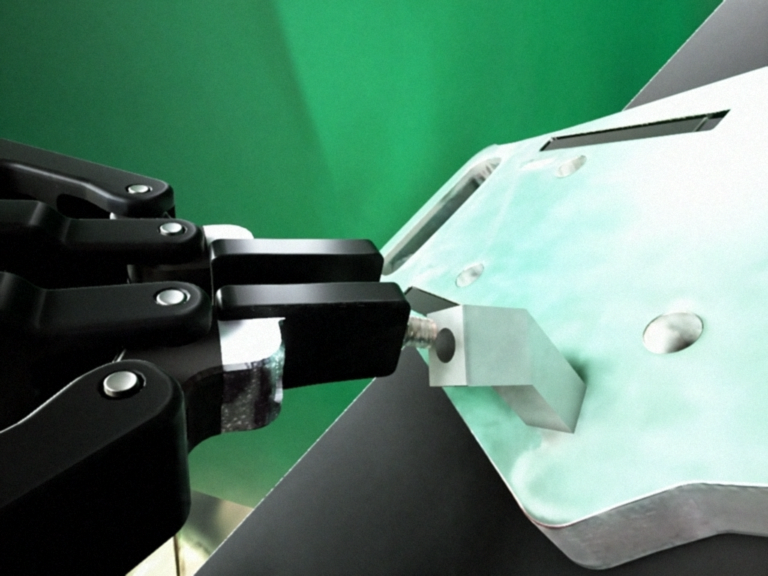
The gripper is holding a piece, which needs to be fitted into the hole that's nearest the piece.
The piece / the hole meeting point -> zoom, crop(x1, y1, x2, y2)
crop(380, 280, 480, 380)
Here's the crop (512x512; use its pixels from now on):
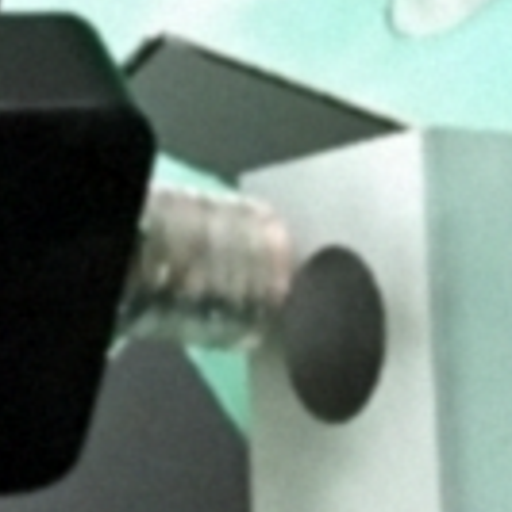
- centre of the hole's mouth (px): [333, 334]
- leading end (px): [240, 275]
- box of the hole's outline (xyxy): [283, 244, 386, 425]
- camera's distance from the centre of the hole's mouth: 12.1 cm
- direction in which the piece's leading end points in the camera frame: [0.82, 0.18, 0.54]
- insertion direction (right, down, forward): [0.89, 0.07, 0.46]
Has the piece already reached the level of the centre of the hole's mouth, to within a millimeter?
yes
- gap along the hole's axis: 1 mm
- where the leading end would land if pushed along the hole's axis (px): [253, 276]
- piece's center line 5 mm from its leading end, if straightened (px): [151, 272]
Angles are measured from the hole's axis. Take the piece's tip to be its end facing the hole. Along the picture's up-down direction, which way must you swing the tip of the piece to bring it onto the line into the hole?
Upward
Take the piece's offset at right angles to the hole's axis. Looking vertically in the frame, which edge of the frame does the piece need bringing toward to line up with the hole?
The bottom edge
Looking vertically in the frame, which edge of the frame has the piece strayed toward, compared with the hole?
The top edge
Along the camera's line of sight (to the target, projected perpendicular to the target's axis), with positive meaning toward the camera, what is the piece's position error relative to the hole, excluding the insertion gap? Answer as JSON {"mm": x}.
{"mm": -7}
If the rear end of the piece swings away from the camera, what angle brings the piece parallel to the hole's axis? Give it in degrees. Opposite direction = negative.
6
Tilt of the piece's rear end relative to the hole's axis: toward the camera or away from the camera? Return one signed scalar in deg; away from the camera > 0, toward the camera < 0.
-6
